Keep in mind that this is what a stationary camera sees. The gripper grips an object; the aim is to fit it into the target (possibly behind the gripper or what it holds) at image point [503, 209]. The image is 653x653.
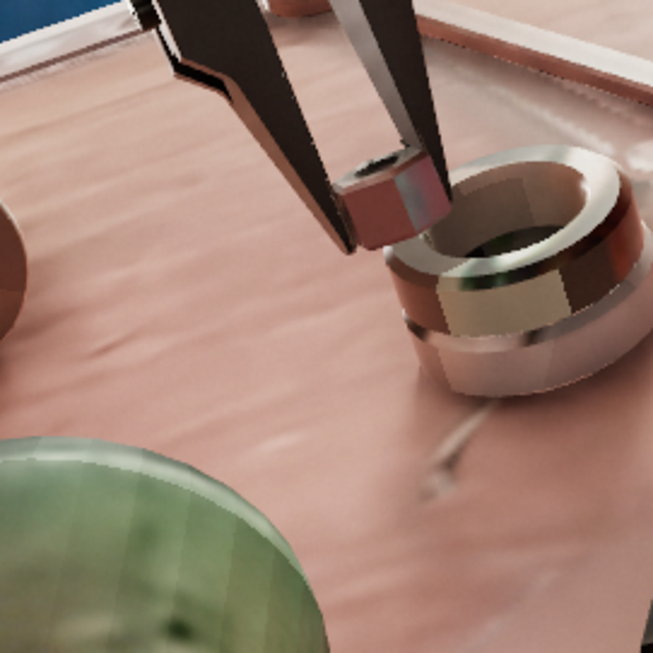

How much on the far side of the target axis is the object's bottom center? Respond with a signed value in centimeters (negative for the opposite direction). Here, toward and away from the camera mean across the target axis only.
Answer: -0.67
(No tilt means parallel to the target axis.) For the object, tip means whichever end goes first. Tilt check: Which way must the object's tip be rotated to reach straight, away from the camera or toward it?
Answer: The tip must be rotated 15.9° away from the camera.
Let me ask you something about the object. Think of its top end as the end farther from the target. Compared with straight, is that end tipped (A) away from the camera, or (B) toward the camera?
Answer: A
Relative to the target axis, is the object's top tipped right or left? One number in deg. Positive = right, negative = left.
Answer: -5.1
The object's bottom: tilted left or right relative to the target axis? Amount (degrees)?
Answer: right, 5.1 deg
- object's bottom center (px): [403, 229]
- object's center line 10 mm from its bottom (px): [376, 166]
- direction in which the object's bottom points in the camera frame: [0.38, 0.89, 0.24]
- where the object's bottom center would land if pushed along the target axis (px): [413, 261]
